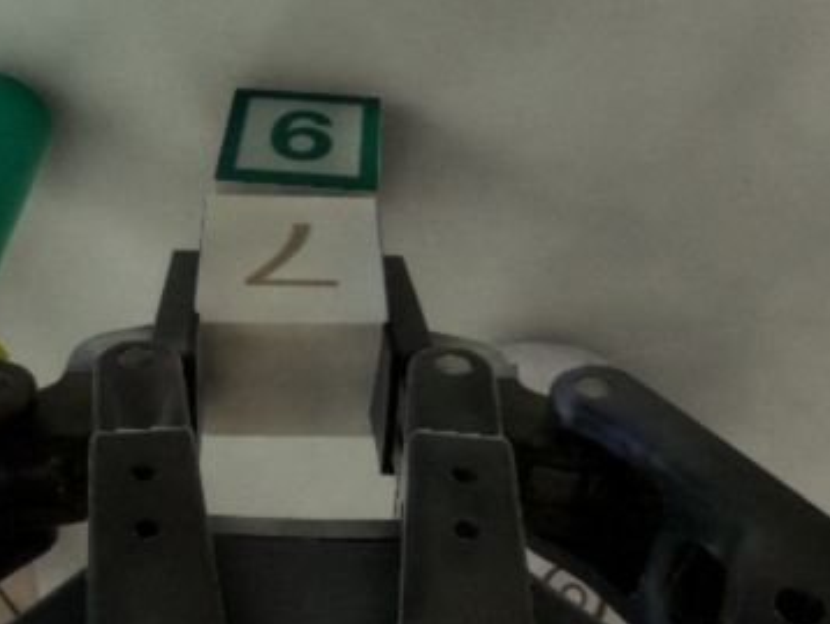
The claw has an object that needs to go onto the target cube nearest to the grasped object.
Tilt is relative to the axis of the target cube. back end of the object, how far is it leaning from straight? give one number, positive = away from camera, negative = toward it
-2°
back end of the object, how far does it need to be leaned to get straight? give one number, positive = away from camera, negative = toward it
+2°
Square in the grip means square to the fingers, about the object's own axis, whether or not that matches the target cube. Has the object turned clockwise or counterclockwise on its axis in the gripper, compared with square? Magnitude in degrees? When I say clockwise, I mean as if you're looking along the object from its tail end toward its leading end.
counterclockwise, 1°
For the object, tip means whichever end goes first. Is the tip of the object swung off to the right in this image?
No.
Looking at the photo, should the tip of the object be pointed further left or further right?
It should be pointed further right.
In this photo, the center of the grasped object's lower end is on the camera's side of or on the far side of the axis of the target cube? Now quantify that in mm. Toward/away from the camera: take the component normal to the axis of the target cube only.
camera's side, 2 mm
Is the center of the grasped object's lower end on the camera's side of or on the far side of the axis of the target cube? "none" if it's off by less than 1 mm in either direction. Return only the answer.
camera's side
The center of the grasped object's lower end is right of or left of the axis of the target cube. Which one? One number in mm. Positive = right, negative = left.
0
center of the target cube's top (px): (293,245)
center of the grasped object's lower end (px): (289,257)
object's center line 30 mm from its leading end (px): (289,384)
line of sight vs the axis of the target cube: 44°
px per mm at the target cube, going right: 5.2
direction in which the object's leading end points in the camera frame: [-0.02, -0.74, 0.67]
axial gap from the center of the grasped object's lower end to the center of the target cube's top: 6 mm
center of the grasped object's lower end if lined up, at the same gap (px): (290,266)
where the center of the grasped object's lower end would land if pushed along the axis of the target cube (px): (292,236)
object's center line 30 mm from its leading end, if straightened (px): (272,386)
